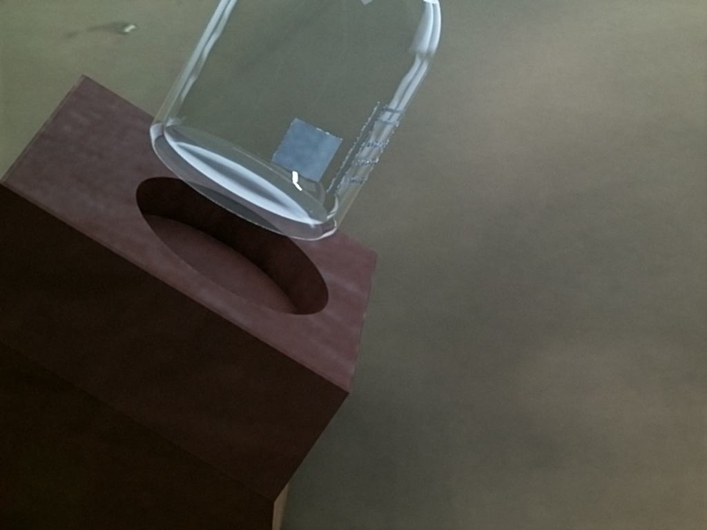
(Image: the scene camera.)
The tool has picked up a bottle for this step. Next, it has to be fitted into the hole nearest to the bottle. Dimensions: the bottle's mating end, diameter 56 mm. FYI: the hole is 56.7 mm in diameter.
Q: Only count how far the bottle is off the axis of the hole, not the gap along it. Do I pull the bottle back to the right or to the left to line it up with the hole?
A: right

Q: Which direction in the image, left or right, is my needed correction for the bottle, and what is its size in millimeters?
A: Right, 6.9 mm

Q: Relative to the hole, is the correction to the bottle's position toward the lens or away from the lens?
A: Toward the lens

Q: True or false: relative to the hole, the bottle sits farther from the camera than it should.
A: True

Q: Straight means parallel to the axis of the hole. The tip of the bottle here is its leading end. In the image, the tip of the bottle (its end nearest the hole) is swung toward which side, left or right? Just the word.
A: right

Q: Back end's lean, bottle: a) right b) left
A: b

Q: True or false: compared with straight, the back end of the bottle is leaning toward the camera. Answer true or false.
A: false

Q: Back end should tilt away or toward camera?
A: toward
